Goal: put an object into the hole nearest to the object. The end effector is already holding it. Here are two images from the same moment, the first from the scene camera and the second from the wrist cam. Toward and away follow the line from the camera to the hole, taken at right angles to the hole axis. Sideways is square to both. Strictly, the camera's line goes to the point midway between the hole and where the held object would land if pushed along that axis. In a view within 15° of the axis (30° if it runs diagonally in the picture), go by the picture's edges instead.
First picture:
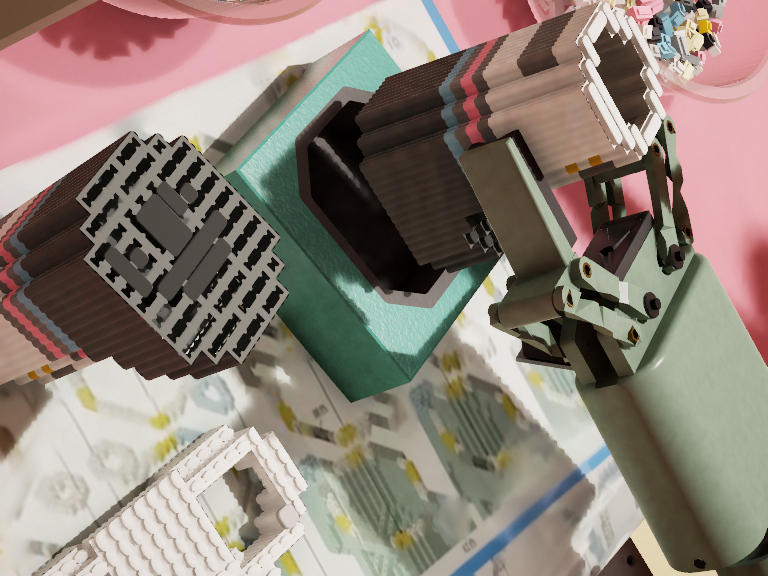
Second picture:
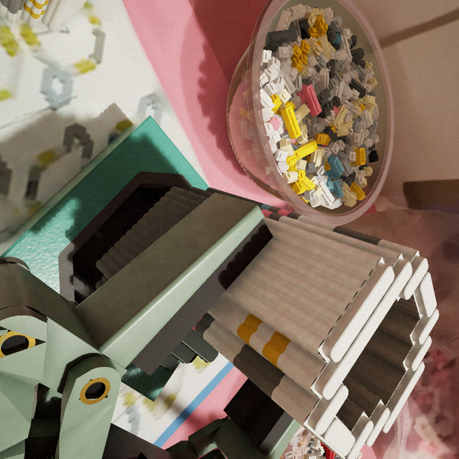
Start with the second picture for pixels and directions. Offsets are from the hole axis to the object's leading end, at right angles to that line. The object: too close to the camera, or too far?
Too far
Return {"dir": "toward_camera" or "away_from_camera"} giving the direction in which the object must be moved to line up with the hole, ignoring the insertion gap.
{"dir": "toward_camera"}
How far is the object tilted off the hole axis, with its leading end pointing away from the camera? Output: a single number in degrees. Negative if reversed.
-3
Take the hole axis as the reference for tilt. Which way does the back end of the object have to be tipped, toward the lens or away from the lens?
Toward the lens
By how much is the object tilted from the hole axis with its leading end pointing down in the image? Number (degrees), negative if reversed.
-12
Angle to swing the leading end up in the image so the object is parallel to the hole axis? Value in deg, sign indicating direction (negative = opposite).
-12
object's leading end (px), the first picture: (418, 175)
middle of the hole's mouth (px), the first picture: (387, 197)
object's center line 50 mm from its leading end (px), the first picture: (519, 141)
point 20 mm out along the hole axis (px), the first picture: (419, 182)
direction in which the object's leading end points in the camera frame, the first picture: [-0.78, 0.23, 0.58]
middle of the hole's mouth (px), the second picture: (154, 259)
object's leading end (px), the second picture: (177, 264)
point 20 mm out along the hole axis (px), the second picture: (172, 263)
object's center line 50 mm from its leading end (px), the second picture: (239, 307)
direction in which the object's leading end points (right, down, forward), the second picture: [-0.60, -0.24, 0.76]
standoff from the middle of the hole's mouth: 19 mm
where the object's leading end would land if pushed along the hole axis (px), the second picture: (160, 260)
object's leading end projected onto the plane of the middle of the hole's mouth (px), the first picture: (389, 189)
